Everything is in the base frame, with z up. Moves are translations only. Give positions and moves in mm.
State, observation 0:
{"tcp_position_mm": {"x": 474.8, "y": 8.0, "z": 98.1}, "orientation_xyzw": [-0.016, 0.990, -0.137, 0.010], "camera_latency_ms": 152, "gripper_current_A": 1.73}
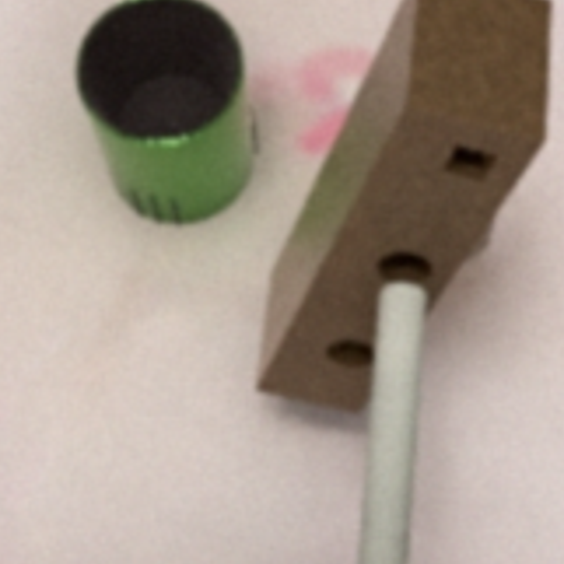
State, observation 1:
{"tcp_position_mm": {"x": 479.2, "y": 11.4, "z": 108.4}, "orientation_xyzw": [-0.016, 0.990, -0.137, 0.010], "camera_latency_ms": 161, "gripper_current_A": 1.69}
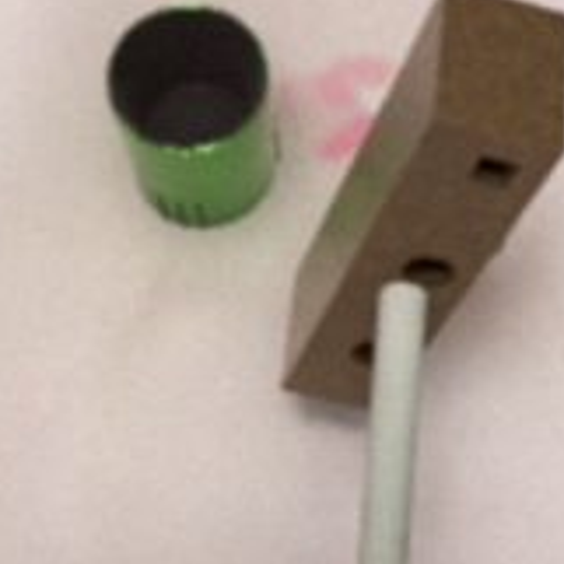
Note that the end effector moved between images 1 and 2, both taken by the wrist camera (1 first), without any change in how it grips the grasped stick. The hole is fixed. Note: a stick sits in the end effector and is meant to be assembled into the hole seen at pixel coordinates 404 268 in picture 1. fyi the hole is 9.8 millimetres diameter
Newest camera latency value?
161 ms
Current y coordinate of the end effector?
11.4
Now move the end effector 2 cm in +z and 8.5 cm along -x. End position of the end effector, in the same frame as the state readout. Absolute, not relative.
{"x": 394.2, "y": 11.4, "z": 128.4}
